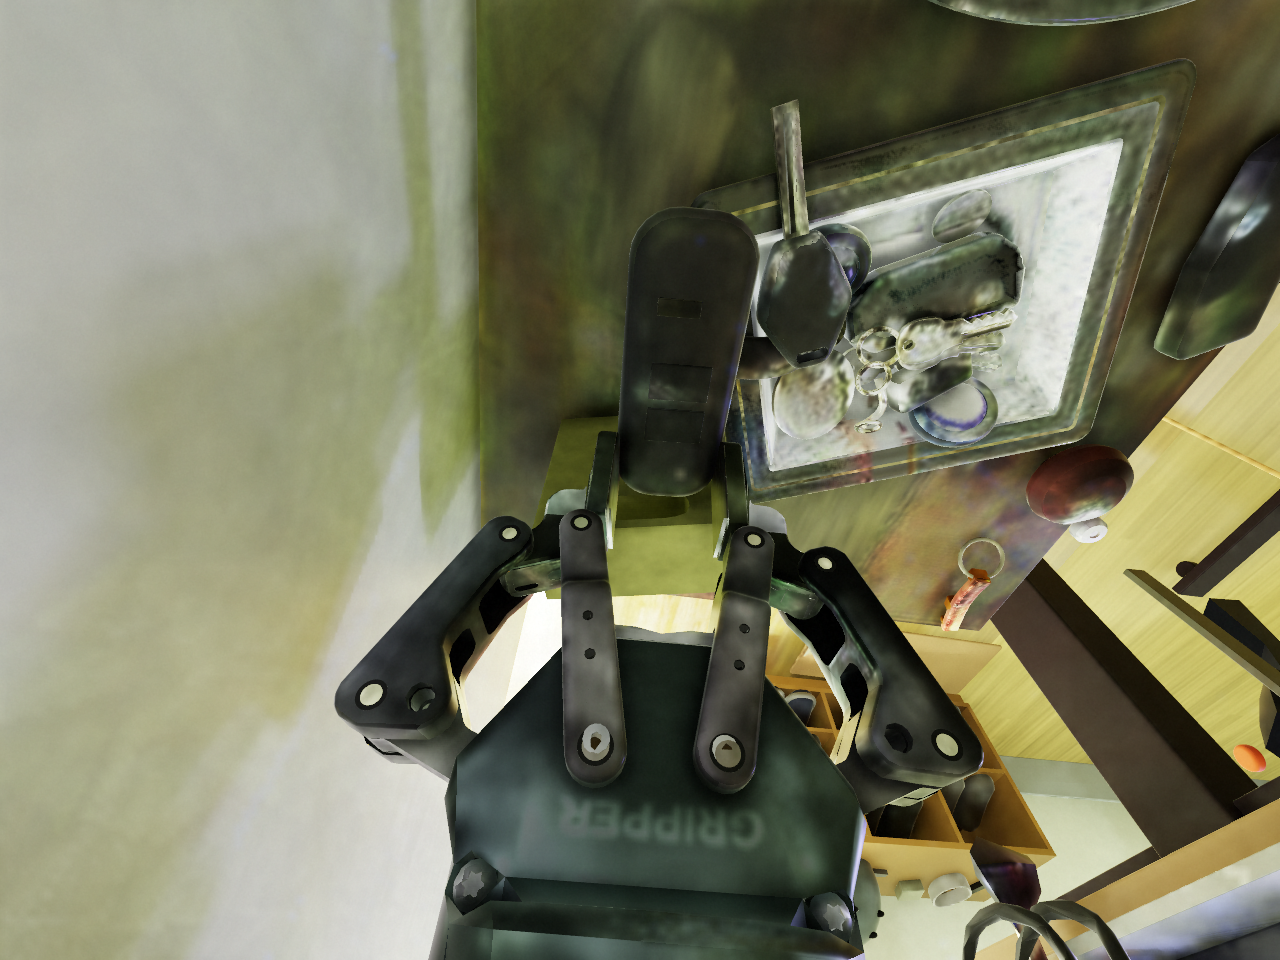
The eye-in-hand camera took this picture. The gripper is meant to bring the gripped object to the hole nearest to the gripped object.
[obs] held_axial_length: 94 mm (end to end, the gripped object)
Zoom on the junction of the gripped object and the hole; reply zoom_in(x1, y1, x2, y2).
zoom_in(390, 120, 890, 620)
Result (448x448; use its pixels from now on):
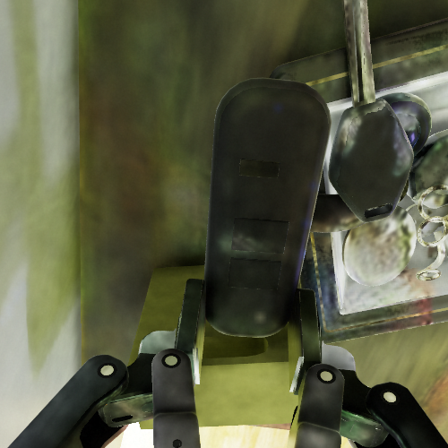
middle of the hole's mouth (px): (223, 346)
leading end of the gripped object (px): (244, 332)
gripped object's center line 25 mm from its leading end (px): (251, 280)
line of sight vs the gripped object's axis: 53°
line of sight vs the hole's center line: 52°
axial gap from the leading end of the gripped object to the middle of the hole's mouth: 7.3 mm
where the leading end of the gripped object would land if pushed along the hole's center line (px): (244, 346)
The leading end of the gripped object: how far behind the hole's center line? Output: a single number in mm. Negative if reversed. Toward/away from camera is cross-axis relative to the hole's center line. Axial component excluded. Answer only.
-0.9
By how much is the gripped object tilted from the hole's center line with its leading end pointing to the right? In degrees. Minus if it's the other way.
-8
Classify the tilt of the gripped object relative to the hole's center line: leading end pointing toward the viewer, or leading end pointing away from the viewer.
away
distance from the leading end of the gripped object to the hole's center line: 9.1 mm
